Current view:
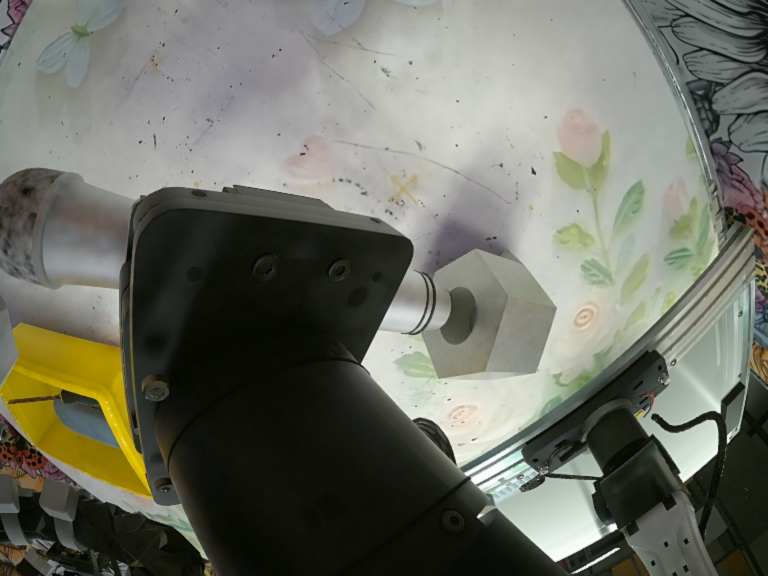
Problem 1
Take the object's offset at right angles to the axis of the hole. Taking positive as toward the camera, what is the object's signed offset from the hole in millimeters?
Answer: +2 mm
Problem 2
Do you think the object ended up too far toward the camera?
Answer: Yes
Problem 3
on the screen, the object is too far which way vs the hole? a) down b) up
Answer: b
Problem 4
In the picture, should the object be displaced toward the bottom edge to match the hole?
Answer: Yes
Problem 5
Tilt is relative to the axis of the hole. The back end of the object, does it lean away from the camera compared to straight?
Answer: No
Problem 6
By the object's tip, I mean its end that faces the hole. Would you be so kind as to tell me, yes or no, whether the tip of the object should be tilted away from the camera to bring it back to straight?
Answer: No
